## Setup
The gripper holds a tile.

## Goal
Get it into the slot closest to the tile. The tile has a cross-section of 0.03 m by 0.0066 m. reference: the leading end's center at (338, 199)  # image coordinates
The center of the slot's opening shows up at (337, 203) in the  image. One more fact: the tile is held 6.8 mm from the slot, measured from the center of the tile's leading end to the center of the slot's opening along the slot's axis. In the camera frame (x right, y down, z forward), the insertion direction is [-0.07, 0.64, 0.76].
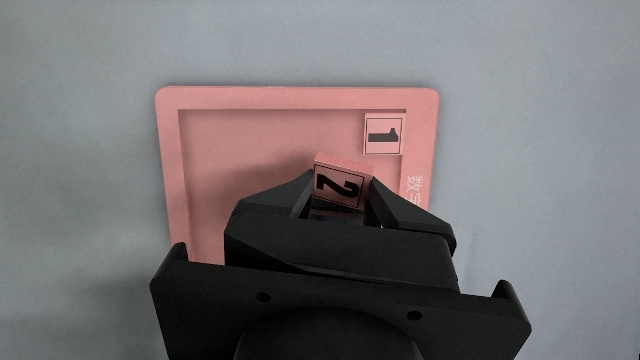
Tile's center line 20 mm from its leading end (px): (342, 176)
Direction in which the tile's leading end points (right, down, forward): [-0.06, 0.65, 0.76]
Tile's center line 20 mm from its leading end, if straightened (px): (342, 176)
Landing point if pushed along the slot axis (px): (337, 206)
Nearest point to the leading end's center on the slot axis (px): (338, 196)
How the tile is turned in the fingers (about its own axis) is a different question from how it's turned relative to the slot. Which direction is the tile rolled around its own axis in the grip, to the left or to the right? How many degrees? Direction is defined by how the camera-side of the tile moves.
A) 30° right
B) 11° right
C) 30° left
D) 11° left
D
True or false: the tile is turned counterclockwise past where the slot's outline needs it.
False
